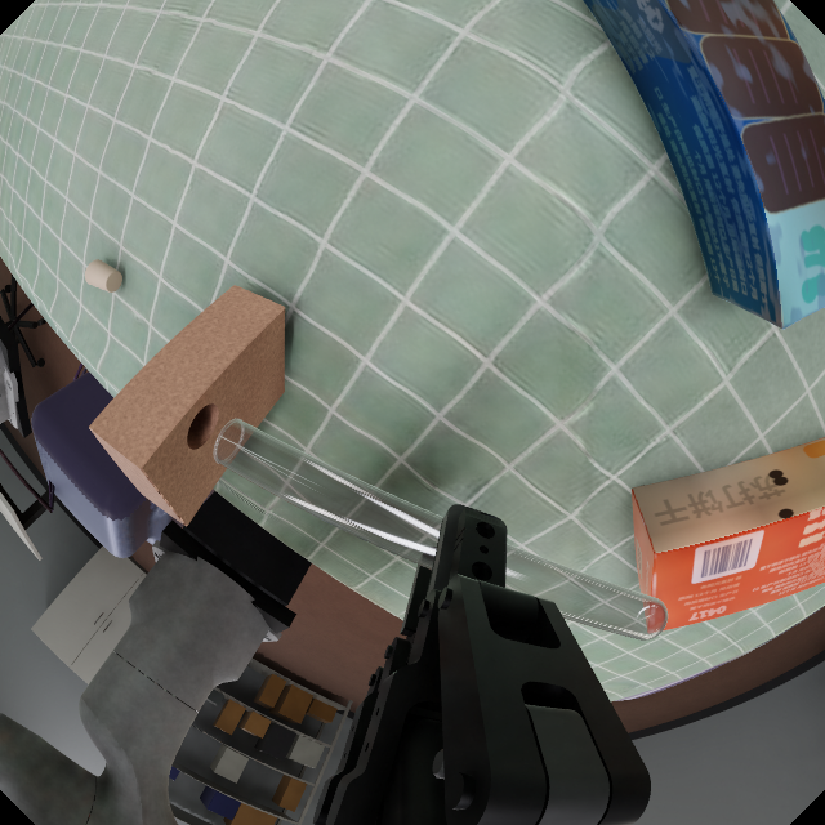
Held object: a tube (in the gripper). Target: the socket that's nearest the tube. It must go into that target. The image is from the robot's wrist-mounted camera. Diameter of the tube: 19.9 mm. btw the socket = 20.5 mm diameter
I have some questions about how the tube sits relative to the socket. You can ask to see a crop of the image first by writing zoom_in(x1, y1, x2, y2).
zoom_in(150, 340, 410, 600)
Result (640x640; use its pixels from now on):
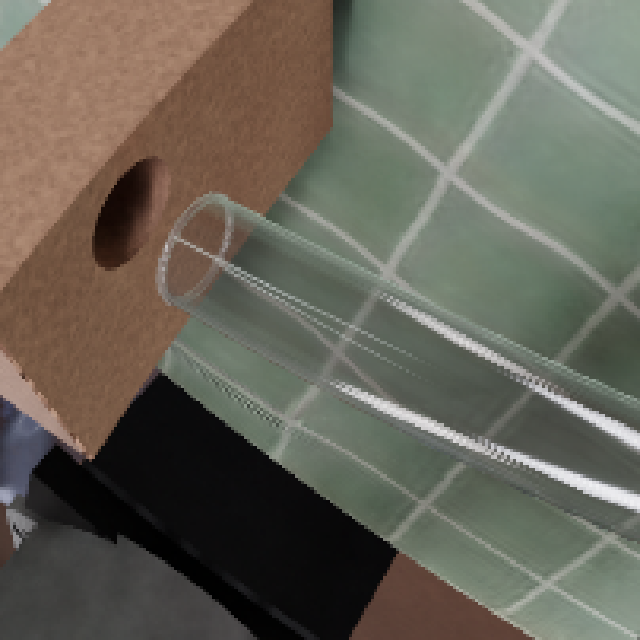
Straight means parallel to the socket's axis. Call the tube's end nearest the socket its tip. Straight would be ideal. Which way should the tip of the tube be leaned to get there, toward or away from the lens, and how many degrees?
Toward the lens, 4°
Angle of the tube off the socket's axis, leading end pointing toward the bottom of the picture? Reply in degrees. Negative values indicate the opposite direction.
1
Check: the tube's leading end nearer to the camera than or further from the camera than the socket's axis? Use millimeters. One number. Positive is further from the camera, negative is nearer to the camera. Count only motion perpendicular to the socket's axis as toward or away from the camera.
1.5
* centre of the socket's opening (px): [132, 213]
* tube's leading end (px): [193, 247]
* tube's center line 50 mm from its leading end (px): [463, 390]
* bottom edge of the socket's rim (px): [102, 268]
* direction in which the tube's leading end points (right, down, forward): [-0.91, -0.40, 0.08]
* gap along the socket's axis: 12.2 mm
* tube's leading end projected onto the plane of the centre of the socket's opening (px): [137, 213]
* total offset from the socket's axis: 1.6 mm
